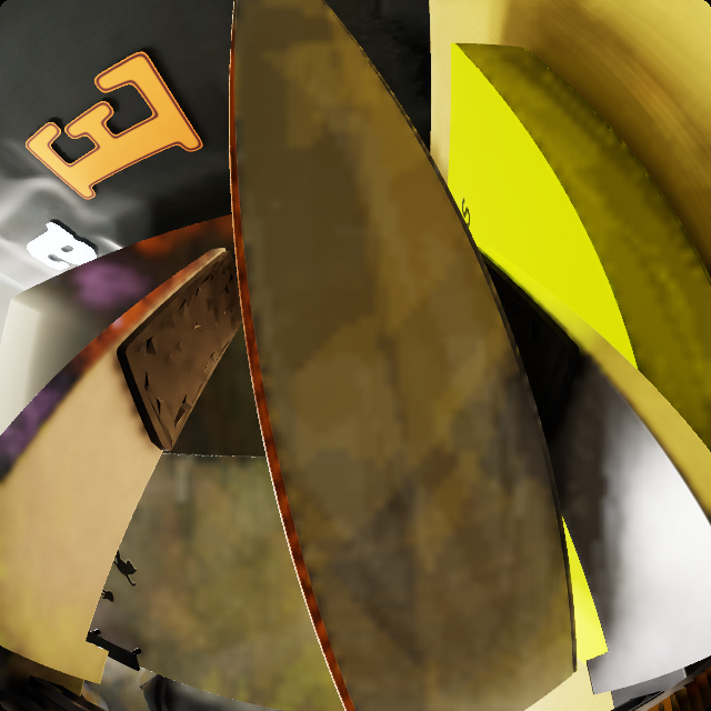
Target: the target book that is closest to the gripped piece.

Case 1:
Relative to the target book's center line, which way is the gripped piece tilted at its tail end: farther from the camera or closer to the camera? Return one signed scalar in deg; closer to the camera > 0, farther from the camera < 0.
25
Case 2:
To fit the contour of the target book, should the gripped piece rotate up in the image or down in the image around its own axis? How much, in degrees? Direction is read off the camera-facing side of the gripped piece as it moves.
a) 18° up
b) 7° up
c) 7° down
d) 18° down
b
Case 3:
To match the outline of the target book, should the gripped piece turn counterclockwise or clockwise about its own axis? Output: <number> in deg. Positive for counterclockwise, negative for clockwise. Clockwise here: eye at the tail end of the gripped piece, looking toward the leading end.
7
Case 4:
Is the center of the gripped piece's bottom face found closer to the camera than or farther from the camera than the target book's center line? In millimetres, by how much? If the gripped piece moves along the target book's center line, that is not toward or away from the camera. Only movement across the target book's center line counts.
9.8 mm closer
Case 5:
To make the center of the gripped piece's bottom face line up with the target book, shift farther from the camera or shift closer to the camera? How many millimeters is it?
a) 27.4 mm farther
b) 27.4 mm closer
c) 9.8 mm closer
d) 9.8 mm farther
d
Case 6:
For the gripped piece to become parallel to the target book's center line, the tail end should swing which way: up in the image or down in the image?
up
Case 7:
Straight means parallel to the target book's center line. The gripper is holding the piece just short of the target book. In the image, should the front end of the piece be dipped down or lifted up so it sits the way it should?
down
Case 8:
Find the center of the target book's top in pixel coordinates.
(494, 332)
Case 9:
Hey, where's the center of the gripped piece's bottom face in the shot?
(338, 293)
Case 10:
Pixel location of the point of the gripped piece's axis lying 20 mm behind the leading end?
(291, 299)
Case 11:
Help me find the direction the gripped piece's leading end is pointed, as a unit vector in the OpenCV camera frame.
[0.94, -0.16, 0.30]
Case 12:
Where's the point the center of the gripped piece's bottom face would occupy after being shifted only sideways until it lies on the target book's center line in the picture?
(347, 344)
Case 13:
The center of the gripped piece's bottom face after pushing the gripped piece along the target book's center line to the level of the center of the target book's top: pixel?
(496, 279)
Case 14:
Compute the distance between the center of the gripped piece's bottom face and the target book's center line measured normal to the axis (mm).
24.8
